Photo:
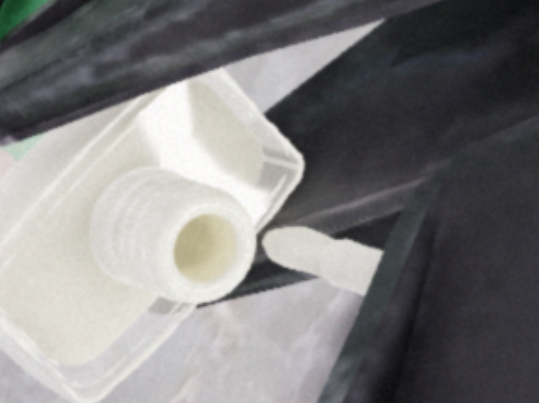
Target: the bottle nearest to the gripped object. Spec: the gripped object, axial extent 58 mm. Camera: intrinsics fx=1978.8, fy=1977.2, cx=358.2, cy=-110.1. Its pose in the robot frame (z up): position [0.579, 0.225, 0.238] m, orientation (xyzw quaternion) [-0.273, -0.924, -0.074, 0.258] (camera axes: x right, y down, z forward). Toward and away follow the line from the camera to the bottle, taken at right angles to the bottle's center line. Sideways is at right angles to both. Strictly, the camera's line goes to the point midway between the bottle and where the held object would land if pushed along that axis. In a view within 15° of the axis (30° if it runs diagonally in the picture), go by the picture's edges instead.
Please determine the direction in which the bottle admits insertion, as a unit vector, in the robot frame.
[0.00, 0.00, -1.00]
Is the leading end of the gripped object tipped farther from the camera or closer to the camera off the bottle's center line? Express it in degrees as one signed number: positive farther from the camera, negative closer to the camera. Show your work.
If it were straight, the gripped object would be seen about 30° from end-on
It's seen about 31° from end-on
Its tail end leans 31 - 30 = 1° farther from the camera, so its leading end points closer to the camera
=> -1
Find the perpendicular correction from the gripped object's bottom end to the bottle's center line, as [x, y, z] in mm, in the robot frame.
[-3.1, 8.4, 0.0]
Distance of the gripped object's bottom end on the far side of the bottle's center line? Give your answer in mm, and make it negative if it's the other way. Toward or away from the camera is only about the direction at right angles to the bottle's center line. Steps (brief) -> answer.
Leading end at (274, 239), bottle at (207, 248)
Gap along the axis ≈ 26.8 mm
Pushed straight in, it lands at (139, 198)
Its miss has a component of 79.6 px closer to the camera
Scale that way ≈ 9.26 px/mm
Offset = 79.6 / 9.26 = 8.6 mm
=> -8.6
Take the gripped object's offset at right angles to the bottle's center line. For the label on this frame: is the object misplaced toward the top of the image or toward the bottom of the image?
Top
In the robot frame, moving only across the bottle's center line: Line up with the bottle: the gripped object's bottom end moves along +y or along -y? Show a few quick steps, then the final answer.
Move down in the image ≈ 2.5 mm, along [0.80, 0.60, 0.00]
Move farther from the camera ≈ 8.6 mm, along [-0.60, 0.80, 0.00]
y: 2.5 × 0.6 + 8.6 × 0.8 = 8.4 mm
=> +y
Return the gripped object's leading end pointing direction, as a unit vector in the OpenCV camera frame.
[-0.53, -0.02, 0.85]
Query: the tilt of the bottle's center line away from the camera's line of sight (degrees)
28
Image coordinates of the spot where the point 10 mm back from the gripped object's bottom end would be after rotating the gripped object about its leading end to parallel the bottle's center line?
(335, 258)
